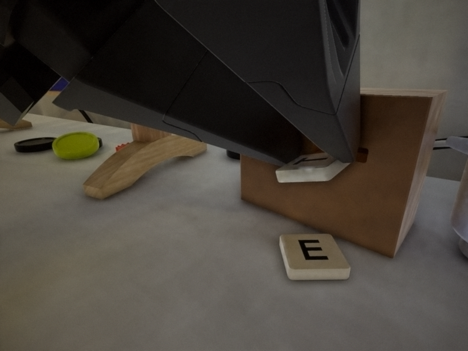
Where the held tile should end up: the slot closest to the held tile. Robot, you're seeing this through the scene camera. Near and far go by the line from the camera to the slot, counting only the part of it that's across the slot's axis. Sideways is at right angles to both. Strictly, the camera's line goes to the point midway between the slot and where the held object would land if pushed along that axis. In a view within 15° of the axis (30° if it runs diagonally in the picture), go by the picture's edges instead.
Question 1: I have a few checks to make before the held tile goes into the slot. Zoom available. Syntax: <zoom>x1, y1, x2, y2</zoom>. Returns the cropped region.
<zoom>260, 70, 400, 210</zoom>
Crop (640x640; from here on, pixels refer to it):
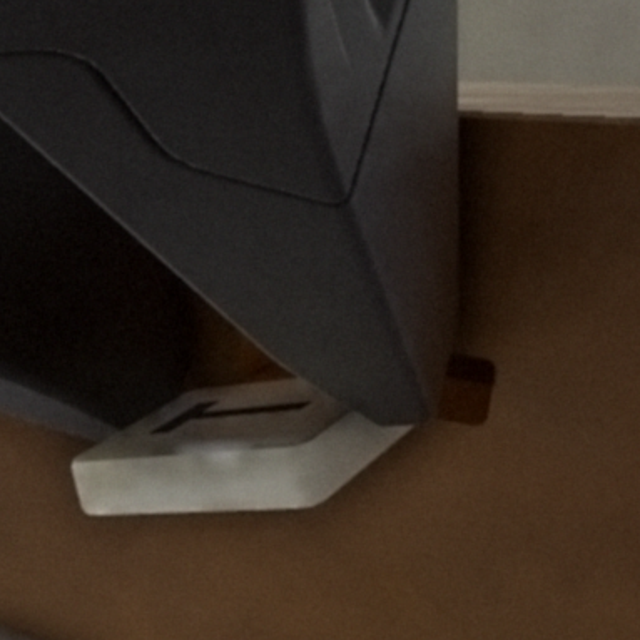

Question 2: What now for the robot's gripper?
Tilt the held tile's rear end 3 deg up in the image, pivoting on its leading end. Roll it 17 deg clockwise, as seen from its rear end. Shift the held tile 5.0 mm closer to the camera. Then push it straight in.
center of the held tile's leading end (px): [299, 403]
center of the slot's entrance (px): [357, 369]
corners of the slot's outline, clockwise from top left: [243, 317], [498, 359], [485, 428], [237, 379]
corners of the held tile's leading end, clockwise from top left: [187, 388], [415, 362], [426, 420], [199, 439]
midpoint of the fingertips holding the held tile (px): [260, 401]
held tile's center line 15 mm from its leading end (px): [209, 464]
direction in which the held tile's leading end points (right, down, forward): [0.66, -0.34, 0.67]
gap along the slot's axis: 1.2 mm
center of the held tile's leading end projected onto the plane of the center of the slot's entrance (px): [306, 400]
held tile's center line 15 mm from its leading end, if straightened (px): [206, 452]
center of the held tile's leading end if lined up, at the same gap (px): [351, 373]
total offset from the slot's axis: 5.0 mm
